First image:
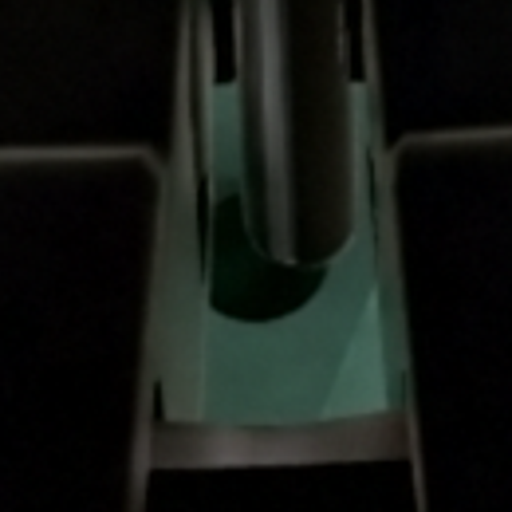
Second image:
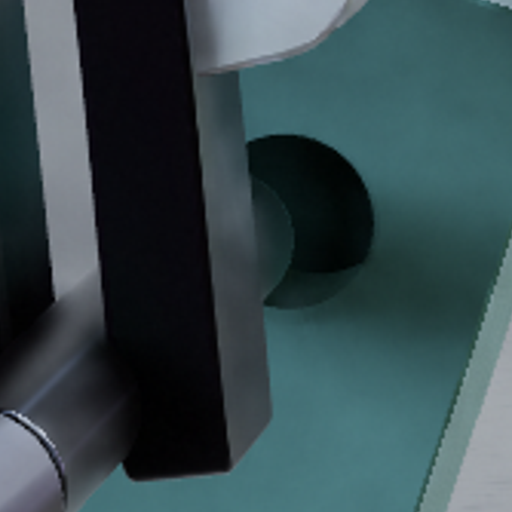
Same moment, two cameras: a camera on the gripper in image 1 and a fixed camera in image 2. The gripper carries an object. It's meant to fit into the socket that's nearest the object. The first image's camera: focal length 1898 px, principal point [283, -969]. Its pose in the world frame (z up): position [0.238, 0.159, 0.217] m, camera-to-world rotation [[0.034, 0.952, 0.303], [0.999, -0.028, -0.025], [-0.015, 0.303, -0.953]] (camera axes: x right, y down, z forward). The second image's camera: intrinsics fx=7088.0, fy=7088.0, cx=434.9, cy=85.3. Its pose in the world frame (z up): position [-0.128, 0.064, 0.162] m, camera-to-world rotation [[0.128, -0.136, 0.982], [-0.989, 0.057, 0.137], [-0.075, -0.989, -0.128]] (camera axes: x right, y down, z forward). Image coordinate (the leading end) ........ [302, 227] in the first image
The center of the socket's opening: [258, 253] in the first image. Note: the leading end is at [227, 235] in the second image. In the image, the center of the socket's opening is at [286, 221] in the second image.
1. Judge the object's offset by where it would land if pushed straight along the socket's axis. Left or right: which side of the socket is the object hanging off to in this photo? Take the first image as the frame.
right
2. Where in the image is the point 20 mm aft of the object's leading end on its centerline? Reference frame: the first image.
[293, 56]
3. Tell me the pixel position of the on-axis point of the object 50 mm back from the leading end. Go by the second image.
[118, 345]
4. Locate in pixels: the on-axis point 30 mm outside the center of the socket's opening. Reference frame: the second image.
[224, 286]
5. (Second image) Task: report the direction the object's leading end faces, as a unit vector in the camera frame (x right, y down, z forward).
[0.12, -0.13, 0.98]
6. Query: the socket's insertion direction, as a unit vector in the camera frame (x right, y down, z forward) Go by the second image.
[0.13, -0.14, 0.98]
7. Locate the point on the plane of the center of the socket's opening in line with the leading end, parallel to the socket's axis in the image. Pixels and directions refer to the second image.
[233, 229]
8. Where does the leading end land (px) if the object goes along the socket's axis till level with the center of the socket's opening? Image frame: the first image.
[303, 249]
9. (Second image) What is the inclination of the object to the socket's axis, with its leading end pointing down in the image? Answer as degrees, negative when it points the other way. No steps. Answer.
+0.3
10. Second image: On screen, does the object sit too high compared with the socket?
No
